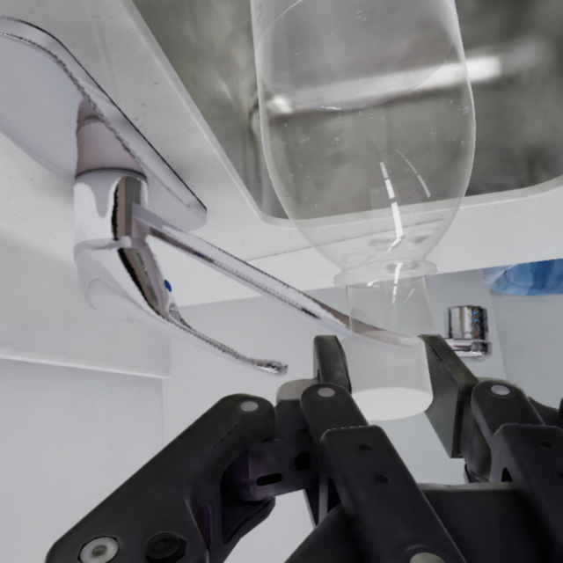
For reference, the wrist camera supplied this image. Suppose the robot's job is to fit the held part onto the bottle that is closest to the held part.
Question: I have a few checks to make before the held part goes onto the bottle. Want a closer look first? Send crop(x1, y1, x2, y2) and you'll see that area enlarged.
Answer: crop(230, 220, 470, 460)
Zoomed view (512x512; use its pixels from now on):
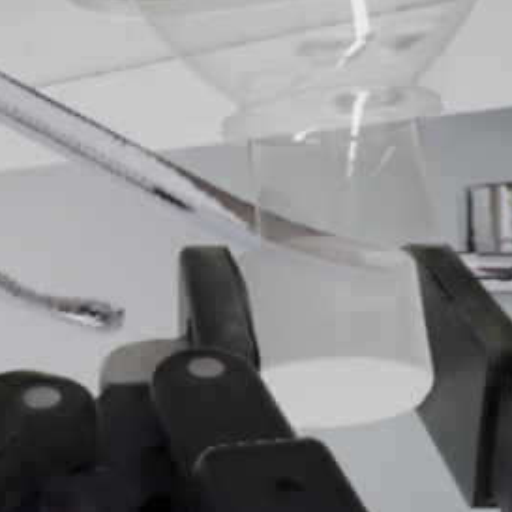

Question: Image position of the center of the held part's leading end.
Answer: (315, 280)

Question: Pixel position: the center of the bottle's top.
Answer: (331, 127)

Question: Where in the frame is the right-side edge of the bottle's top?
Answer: (444, 112)

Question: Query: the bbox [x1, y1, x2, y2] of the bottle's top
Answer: [222, 96, 444, 152]

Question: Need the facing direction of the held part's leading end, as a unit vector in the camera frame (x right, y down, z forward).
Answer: [-0.01, -0.85, 0.52]

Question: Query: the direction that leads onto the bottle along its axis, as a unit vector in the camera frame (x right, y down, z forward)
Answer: [-0.09, -0.97, 0.24]

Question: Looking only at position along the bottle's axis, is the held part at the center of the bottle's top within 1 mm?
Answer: No

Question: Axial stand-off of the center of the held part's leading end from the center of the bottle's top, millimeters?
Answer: 23 mm

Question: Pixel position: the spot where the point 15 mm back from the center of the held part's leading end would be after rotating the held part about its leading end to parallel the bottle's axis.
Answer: (328, 383)

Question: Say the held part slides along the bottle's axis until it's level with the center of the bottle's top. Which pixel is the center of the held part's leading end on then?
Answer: (295, 131)

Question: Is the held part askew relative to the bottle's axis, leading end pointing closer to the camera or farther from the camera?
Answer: Farther

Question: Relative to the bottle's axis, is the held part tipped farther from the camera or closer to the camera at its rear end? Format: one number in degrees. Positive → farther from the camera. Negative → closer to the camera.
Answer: -18

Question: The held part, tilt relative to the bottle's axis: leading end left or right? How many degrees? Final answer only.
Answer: Right, 1 deg
